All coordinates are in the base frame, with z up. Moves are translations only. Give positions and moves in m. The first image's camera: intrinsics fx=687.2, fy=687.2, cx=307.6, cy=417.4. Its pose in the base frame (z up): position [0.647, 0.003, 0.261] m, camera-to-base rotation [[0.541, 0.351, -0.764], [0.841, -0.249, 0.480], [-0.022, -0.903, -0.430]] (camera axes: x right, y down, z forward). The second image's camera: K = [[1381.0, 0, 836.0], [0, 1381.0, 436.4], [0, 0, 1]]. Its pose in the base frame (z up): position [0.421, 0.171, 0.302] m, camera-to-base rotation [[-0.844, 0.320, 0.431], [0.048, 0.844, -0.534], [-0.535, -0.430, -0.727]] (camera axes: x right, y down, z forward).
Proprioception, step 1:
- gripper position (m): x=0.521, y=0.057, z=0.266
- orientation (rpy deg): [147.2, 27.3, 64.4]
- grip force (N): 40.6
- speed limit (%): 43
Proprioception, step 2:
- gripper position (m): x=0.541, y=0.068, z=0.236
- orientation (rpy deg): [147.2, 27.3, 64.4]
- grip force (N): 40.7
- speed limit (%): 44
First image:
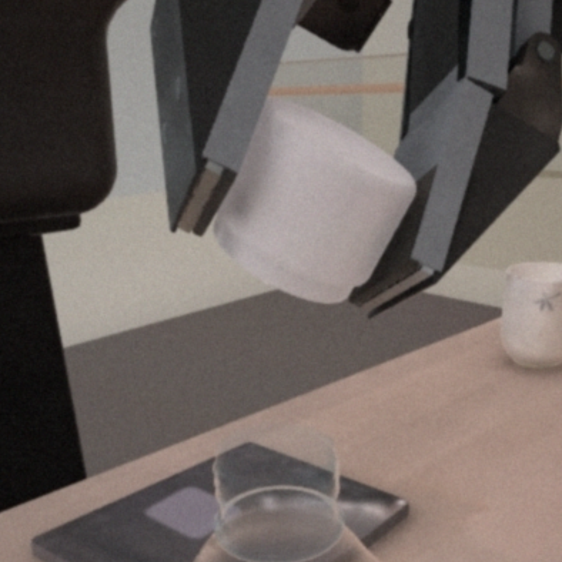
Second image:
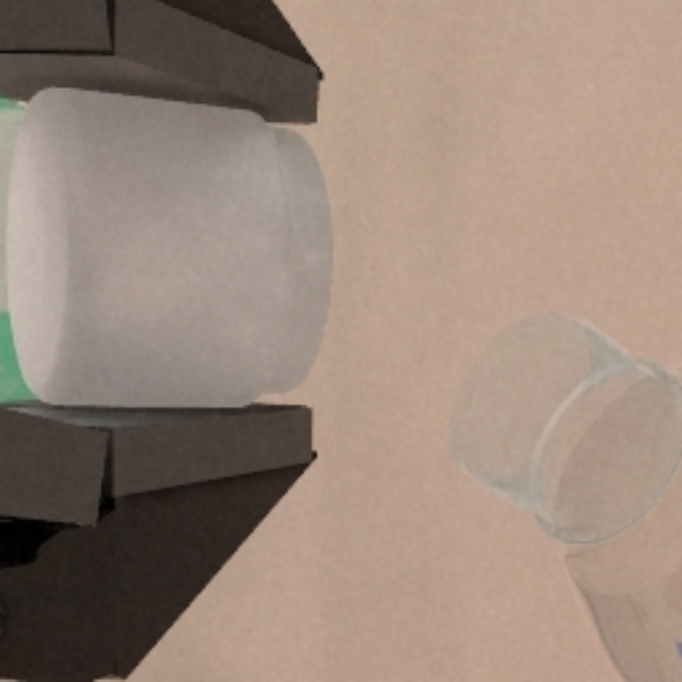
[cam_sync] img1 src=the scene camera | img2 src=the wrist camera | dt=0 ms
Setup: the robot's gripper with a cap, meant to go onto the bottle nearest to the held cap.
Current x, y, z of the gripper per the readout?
x=0.541, y=0.068, z=0.236
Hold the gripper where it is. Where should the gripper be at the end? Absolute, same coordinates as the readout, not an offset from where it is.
x=0.541, y=0.068, z=0.236
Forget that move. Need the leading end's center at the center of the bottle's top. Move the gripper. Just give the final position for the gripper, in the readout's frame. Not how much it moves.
x=0.544, y=0.063, z=0.195
